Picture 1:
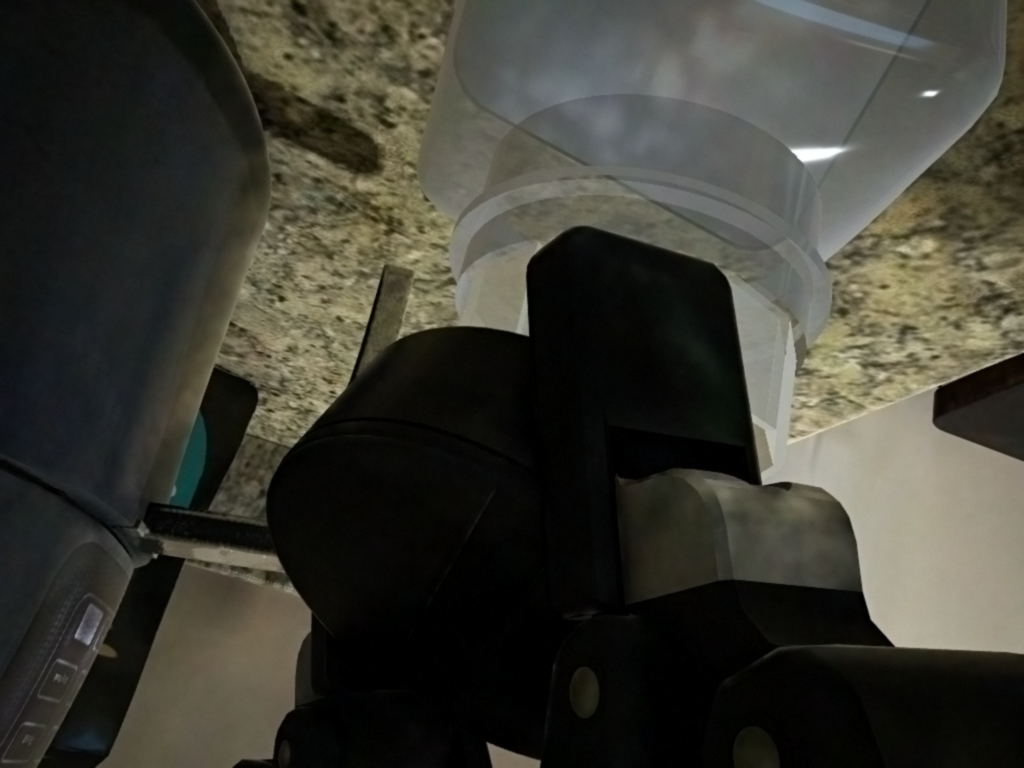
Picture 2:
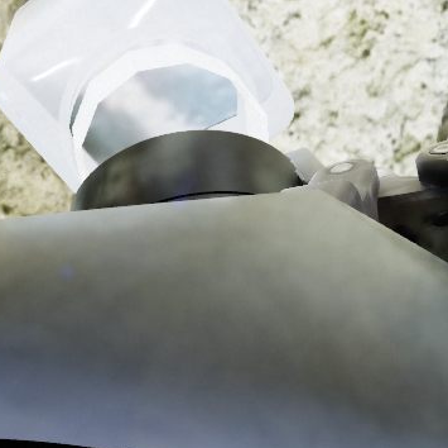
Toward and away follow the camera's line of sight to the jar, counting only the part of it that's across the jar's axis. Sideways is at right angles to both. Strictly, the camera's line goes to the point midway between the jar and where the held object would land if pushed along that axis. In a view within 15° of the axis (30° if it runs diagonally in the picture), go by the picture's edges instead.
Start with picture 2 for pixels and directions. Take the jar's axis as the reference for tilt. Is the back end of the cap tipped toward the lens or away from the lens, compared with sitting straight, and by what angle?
Away from the lens, 23°
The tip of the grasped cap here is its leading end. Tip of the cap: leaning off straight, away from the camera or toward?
Toward
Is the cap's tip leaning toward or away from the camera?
It's leaning toward the camera.
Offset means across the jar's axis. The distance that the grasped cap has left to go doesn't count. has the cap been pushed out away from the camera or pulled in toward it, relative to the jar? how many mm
pushed out away from the camera, 9 mm
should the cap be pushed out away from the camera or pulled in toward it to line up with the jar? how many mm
pulled in toward the camera, 9 mm
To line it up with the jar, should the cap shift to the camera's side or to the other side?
the camera's side
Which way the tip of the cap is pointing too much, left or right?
It points too much to the right.
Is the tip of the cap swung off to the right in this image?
Yes.
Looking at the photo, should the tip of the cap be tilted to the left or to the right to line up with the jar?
To the left.
